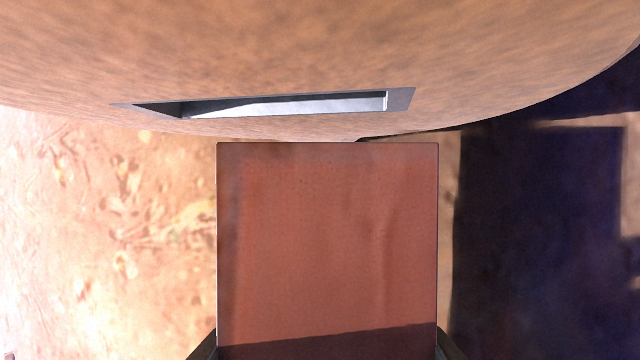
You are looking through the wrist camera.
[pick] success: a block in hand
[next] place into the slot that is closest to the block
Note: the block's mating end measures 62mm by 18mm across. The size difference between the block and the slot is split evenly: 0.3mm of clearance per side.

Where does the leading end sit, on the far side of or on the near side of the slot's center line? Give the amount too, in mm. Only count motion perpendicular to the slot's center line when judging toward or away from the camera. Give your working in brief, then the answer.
Leading end at (326,144), slot at (262,107)
Gap along the axis ≈ 8.2 mm
Pushed straight in, it lands at (326,118)
Its miss has a component of 9.2 px to the far side
Scale that way ≈ 0.76 px/mm
Offset = 9.2 / 0.76 = 12.1 mm
Final answer: 12.1 mm to the far side

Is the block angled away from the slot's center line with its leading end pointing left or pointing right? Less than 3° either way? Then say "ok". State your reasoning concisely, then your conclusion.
Leading end at (326,144)
50 mm back along its center line: (326,306)
If it were straight, that would be at (325,306)
The difference has a component of 0.7 px right
At about 3.21 px/mm, that's 0.7 / 3.21 = 0.2 mm
Its rear end leans asin(0.2 / 50) = 0° that way
Final answer: ok

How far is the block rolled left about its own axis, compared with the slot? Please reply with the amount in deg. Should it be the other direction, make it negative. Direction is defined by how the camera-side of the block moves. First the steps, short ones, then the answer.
Across its leading end, its midline runs from (225,144) to (428,145)
Matched to the slot, that would run from (233,146) to (433,142)
So it's rolled about 11° right
Final answer: -11
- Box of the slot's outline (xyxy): [129, 90, 388, 118]
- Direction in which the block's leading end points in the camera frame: [0.00, -1.00, -0.02]
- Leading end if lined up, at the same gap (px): (262,139)
